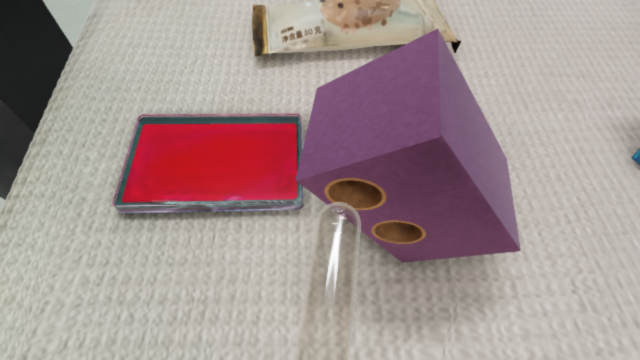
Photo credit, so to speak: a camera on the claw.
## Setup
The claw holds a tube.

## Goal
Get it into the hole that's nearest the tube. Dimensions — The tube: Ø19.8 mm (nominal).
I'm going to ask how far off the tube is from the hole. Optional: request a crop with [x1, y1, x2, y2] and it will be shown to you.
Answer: [230, 110, 480, 360]
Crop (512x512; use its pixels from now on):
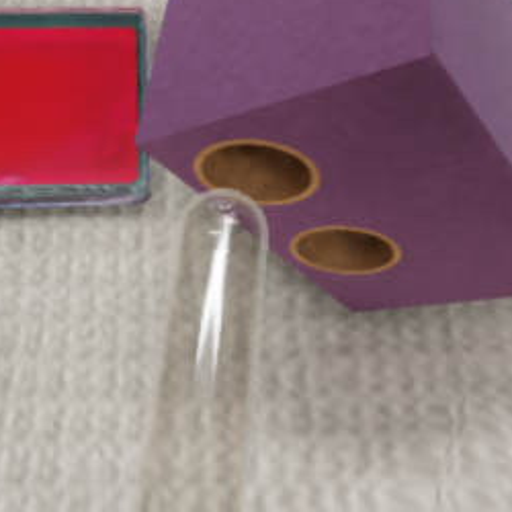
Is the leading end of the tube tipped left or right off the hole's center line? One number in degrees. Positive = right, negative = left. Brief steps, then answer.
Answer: Leading end at (227,194)
50 mm back along its center line: (198,425)
If it were straight, that would be at (193,425)
The difference has a component of 5.3 px right
At about 5.31 px/mm, that's 5.3 / 5.31 = 1.0 mm
Its tail end leans asin(1.0 / 50) = 1° that way, so its leading end points left
So: -1
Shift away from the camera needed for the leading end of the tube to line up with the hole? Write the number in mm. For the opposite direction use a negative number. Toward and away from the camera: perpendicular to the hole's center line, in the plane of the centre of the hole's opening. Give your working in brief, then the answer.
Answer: Leading end at (227,194), hole at (256,174)
Gap along the axis ≈ 5.4 mm
Pushed straight in, it lands at (230,174)
Its miss has a component of 3.6 px away from the camera
Scale that way ≈ 2.21 px/mm
Offset = 3.6 / 2.21 = 1.6 mm
So: -1.6
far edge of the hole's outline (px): (251,200)
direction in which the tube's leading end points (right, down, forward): [0.14, -0.83, 0.54]
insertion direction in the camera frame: [0.16, -0.83, 0.53]
